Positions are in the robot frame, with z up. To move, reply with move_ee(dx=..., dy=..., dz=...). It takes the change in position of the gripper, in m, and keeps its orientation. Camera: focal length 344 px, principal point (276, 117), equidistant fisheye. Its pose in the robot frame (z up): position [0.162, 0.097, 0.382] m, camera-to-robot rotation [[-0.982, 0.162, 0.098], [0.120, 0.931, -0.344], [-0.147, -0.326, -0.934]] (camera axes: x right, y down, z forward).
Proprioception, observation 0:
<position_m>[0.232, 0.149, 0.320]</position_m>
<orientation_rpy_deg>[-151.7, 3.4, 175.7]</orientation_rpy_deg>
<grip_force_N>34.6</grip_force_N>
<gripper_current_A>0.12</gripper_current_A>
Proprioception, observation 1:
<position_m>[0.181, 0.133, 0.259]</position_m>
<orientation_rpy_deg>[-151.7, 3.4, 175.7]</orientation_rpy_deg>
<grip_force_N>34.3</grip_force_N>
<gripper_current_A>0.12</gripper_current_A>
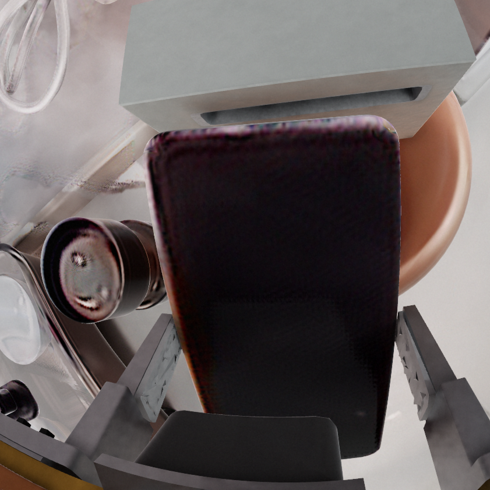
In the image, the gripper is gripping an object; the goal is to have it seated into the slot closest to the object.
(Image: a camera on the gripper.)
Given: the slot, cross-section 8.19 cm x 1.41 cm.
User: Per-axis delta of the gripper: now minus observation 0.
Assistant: [-0.051, -0.016, -0.061]
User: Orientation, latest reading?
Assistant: [-151.7, 3.4, 175.7]
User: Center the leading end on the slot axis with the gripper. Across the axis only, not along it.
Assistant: move_ee(dx=-0.014, dy=0.001, dz=-0.024)
